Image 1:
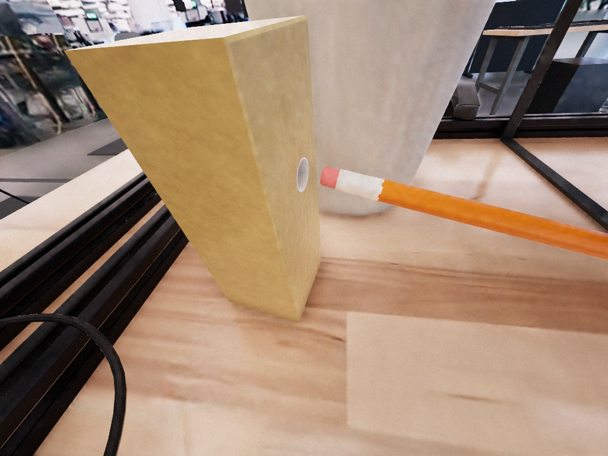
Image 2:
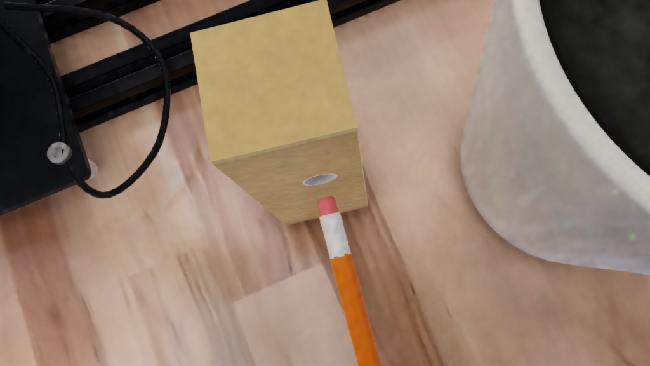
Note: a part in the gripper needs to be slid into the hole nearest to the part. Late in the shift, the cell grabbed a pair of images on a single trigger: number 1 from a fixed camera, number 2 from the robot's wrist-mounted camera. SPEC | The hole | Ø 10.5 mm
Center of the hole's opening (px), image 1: [303, 175]
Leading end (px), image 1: [321, 175]
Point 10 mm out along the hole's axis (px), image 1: [331, 178]
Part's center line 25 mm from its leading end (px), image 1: [397, 194]
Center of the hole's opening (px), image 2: [319, 179]
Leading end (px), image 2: [325, 197]
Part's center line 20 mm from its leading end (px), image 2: [340, 257]
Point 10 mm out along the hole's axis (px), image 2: [326, 208]
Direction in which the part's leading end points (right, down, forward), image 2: [-0.26, -0.96, 0.07]
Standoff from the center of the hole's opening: 7 mm
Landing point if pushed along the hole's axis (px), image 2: [320, 179]
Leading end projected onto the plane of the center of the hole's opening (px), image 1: [303, 173]
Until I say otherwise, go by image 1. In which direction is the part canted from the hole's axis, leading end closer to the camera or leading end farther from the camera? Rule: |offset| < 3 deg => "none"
Closer
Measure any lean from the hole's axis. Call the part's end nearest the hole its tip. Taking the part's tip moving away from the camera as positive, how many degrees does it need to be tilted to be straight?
8°
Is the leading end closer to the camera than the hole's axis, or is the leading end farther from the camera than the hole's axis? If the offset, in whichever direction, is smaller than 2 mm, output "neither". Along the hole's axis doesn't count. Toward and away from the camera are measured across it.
neither
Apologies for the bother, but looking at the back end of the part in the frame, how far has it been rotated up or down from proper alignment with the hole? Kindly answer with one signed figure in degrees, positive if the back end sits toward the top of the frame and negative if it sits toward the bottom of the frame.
-8°
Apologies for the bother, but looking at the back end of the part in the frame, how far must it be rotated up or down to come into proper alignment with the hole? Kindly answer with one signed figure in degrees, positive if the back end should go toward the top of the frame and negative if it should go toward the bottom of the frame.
+8°
